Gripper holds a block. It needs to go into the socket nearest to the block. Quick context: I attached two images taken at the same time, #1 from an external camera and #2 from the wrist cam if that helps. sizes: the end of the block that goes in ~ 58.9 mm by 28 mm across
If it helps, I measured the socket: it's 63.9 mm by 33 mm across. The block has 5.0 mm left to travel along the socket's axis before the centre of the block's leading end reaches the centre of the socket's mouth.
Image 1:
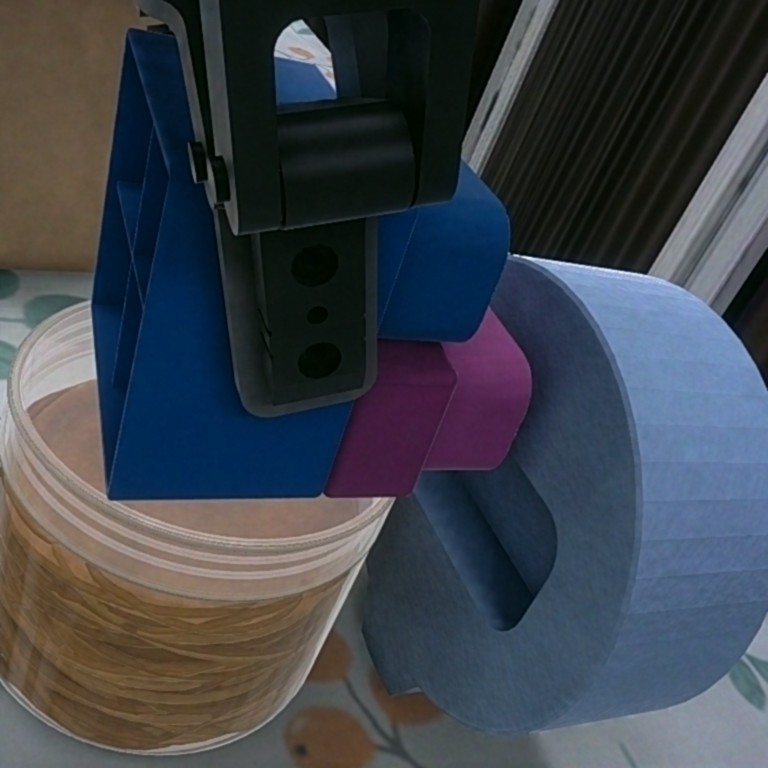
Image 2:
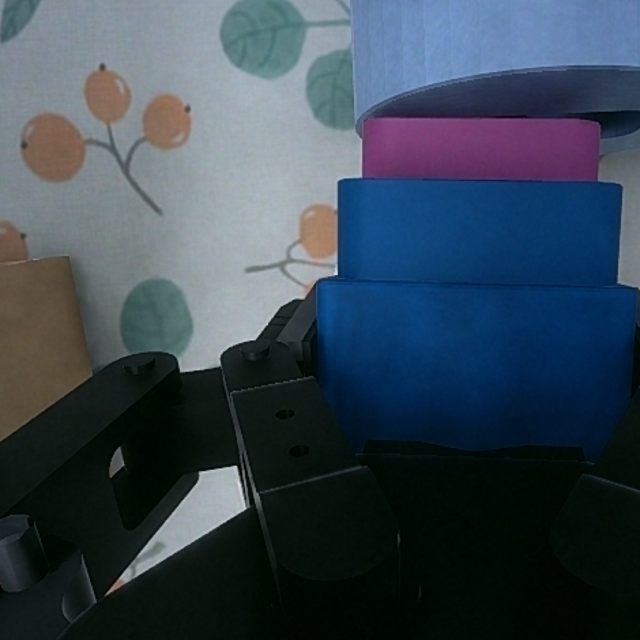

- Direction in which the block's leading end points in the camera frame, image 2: [0.03, -0.99, -0.12]
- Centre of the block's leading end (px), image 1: [461, 348]
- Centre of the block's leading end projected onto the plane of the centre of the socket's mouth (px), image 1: [479, 350]
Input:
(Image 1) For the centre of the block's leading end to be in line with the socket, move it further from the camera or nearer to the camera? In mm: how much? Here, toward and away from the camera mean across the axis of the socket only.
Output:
3.3 mm further
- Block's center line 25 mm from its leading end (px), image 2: [476, 226]
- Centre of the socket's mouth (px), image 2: [534, 129]
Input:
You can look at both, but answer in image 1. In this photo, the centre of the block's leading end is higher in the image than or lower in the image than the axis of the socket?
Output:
Higher
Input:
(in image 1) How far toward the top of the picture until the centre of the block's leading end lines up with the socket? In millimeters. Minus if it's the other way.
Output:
-30.8
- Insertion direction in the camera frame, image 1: [0.87, 0.05, 0.50]
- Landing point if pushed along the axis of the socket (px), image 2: [479, 107]
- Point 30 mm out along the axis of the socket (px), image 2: [536, 231]
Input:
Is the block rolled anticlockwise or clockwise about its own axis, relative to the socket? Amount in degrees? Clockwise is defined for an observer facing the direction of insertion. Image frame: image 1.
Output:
1 degree anticlockwise
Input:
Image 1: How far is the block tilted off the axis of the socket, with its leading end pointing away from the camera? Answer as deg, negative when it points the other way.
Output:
-5
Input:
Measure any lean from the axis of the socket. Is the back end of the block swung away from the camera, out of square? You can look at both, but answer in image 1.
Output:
Yes
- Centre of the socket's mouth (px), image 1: [466, 487]
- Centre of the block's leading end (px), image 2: [480, 127]
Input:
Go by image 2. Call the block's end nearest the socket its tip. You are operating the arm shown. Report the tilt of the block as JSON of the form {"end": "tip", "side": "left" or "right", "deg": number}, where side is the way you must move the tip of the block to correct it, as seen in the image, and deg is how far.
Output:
{"end": "tip", "side": "left", "deg": 4}
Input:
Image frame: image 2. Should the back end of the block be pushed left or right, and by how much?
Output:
Right, 4°
